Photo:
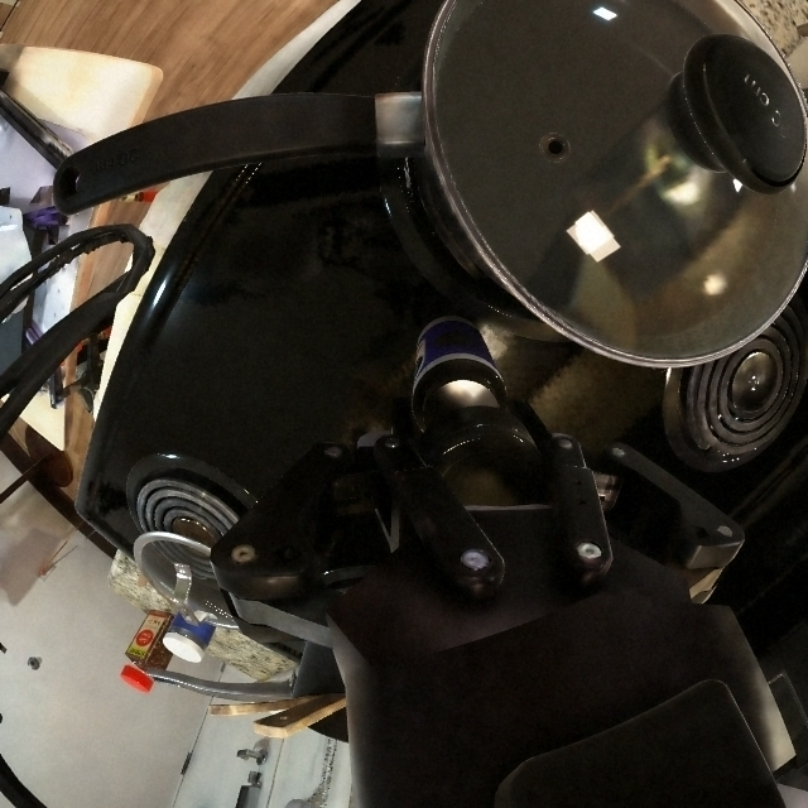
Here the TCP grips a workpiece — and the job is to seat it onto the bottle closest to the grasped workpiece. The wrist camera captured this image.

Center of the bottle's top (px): (462, 416)
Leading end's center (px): (472, 459)
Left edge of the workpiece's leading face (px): (413, 471)
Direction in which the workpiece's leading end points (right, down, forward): [-0.04, -0.45, 0.89]
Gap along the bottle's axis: 34.0 mm
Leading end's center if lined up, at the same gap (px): (468, 459)
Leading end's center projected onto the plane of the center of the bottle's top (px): (465, 416)
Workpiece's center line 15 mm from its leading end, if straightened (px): (476, 483)

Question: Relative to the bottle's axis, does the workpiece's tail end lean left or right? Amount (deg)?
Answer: Right, 5.3 deg

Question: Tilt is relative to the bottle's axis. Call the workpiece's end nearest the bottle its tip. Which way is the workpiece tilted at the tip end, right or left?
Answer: Left

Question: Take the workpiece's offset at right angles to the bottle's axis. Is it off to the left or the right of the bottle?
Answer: right

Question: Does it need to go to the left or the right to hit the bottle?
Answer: left

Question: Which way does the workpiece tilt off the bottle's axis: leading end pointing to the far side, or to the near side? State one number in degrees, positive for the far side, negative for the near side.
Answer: -2.7

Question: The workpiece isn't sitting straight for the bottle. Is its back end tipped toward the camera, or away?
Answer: Away
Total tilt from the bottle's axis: 6.0 deg
